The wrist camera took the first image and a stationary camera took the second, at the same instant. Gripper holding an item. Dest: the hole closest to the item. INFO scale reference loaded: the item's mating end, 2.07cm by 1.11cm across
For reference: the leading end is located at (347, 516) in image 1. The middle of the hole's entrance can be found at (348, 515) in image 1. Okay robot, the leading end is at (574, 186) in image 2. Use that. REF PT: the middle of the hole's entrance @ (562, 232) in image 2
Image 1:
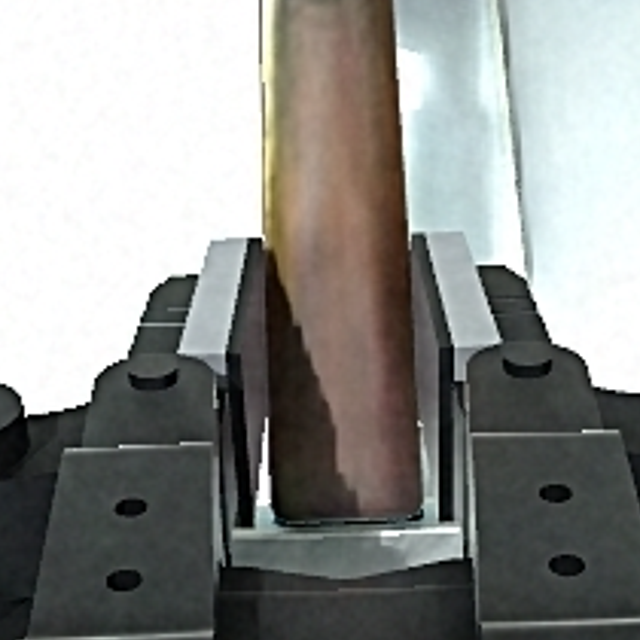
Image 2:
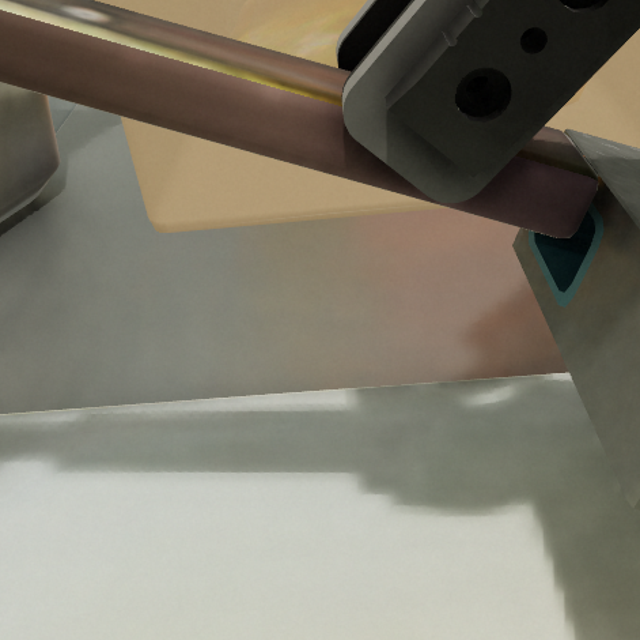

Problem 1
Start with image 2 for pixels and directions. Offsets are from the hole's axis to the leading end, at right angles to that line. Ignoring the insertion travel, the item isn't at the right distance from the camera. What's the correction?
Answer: Move it farther from the camera.

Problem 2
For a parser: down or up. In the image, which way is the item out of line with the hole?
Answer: up

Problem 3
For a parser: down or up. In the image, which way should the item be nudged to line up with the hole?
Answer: down

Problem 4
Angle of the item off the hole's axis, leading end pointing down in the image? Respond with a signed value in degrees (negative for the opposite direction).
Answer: 0.4
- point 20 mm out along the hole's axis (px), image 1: (342, 378)
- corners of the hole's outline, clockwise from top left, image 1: (276, 510), (422, 504), (426, 521), (270, 527)
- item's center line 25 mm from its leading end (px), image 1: (340, 336)
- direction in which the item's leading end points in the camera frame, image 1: [0.04, 0.99, -0.13]
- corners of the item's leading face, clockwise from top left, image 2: (571, 132), (609, 180), (576, 245), (544, 191)
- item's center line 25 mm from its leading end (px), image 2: (414, 141)
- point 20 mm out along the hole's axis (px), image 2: (438, 198)
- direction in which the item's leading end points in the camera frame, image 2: [0.96, 0.25, 0.08]
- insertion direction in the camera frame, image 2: [0.97, 0.25, 0.08]
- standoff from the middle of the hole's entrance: 1.4 mm
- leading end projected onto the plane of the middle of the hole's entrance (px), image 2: (582, 189)
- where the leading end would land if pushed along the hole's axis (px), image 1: (348, 526)
